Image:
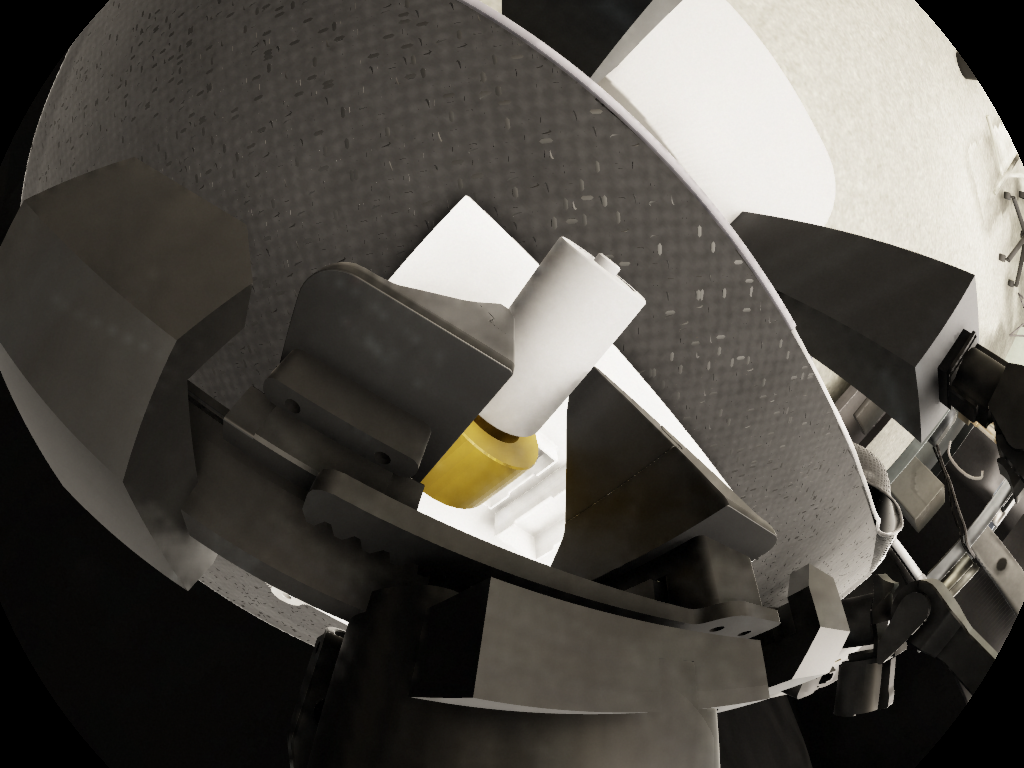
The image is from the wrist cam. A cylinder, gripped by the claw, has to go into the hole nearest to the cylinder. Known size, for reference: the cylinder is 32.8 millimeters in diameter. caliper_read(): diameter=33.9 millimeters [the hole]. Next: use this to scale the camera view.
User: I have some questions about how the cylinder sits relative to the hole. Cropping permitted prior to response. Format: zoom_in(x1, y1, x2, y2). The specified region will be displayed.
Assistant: zoom_in(400, 180, 750, 530)
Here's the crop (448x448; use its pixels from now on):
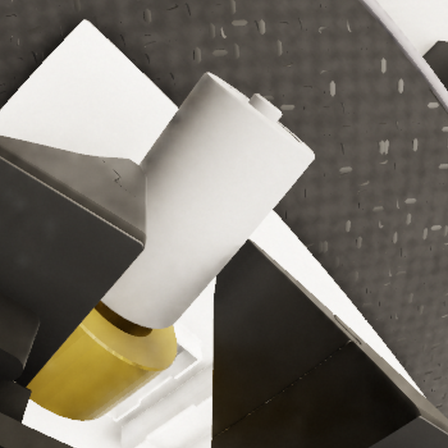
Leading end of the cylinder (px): (127, 285)
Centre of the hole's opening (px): (110, 286)
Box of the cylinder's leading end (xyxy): [75, 245, 176, 331]
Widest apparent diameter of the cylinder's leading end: 119 px
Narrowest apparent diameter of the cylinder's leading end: 57 px
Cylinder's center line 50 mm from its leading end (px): (241, 139)
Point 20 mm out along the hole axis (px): (163, 240)
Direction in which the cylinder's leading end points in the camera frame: [-0.55, 0.72, 0.42]
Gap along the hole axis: 4.0 mm
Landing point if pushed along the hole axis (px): (117, 294)

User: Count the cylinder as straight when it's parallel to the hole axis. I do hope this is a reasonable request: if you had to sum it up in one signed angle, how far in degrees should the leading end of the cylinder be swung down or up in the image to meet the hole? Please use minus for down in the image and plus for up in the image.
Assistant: +10°

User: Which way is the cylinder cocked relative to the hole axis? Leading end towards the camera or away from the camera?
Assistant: Away

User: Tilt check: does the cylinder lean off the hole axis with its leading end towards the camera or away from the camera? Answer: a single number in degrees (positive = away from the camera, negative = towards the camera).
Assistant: 7
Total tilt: 12 degrees
